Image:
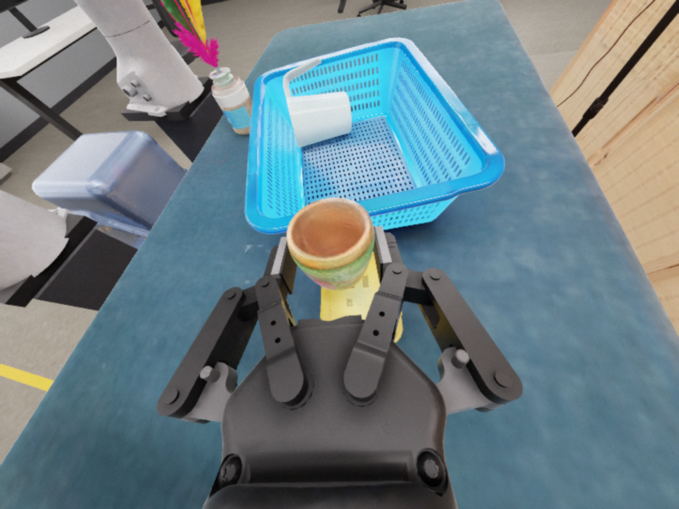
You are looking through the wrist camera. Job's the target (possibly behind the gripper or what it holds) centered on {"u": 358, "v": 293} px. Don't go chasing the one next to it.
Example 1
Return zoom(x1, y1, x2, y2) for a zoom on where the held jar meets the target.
zoom(280, 190, 450, 360)
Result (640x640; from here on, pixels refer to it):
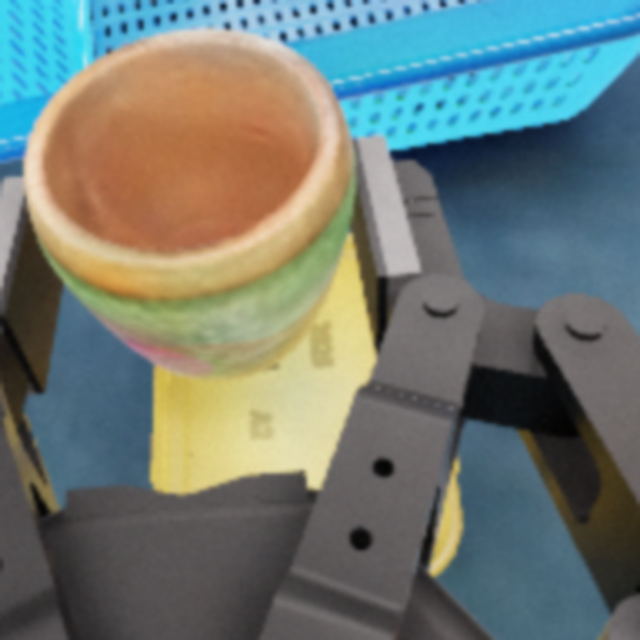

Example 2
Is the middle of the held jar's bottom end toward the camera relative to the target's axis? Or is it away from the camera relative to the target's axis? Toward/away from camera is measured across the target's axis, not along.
Away

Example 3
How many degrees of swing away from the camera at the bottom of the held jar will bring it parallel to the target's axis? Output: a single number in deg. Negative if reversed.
8

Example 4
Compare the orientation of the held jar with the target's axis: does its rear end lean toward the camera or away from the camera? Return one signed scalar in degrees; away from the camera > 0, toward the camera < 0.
8

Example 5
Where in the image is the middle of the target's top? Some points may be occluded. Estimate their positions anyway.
[295, 390]

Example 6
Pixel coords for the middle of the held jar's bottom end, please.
[222, 293]

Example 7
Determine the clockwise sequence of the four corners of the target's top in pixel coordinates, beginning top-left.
[169, 249], [411, 232], [456, 569], [160, 575]

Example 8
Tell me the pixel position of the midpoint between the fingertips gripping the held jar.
[199, 199]

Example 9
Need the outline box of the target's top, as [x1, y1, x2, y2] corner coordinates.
[160, 232, 456, 575]

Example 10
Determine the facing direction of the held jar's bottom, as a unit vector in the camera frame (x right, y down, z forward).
[0.14, 0.58, 0.80]

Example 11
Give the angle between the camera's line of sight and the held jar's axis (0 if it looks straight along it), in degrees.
33 deg

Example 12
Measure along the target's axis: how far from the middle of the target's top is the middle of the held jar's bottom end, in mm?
Unclear from this far: probably 14 to 35 mm. A closer look would help.

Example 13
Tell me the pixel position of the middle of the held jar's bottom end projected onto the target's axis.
[287, 350]

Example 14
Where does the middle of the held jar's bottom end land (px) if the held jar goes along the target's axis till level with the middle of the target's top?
[238, 338]

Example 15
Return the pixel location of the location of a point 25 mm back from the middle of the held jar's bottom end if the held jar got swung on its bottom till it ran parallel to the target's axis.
[204, 243]
